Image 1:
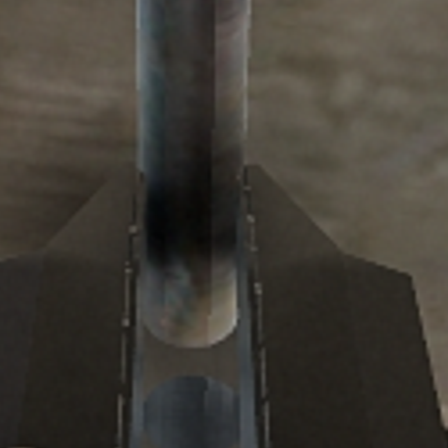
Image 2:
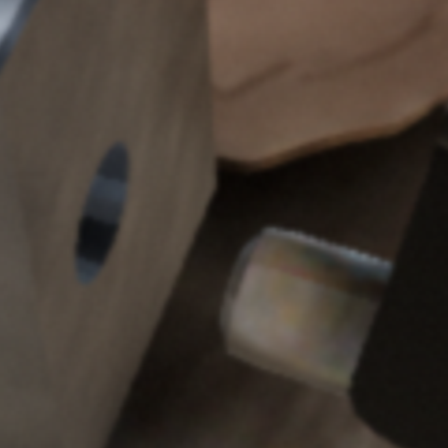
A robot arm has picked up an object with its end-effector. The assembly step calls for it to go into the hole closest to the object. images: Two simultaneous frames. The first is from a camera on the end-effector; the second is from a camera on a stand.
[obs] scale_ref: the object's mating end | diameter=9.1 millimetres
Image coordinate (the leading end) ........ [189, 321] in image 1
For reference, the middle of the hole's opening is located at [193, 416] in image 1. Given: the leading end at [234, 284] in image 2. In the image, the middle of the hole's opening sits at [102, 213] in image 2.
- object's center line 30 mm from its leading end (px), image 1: [193, 64]
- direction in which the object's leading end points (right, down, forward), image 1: [0.05, 0.82, 0.58]
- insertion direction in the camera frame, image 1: [0.05, 0.77, 0.64]
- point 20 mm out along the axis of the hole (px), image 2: [395, 292]
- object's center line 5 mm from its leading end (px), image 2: [305, 309]
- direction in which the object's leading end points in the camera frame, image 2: [-0.91, -0.29, 0.28]
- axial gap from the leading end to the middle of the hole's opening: 9.3 mm
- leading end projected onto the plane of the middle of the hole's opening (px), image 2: [104, 249]
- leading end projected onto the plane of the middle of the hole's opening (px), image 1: [188, 386]

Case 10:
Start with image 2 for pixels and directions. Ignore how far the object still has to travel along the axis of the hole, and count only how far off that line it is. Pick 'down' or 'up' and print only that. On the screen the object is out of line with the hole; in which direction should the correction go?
up

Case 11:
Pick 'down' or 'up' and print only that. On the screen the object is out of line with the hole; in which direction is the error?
down

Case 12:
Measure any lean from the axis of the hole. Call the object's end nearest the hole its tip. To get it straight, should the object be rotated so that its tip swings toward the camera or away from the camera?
Away from the camera

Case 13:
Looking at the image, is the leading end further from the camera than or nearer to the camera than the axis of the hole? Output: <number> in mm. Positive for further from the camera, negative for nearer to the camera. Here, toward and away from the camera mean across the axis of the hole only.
2.8

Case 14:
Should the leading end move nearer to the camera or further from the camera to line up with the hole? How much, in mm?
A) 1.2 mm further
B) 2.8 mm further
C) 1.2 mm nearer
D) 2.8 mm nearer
D
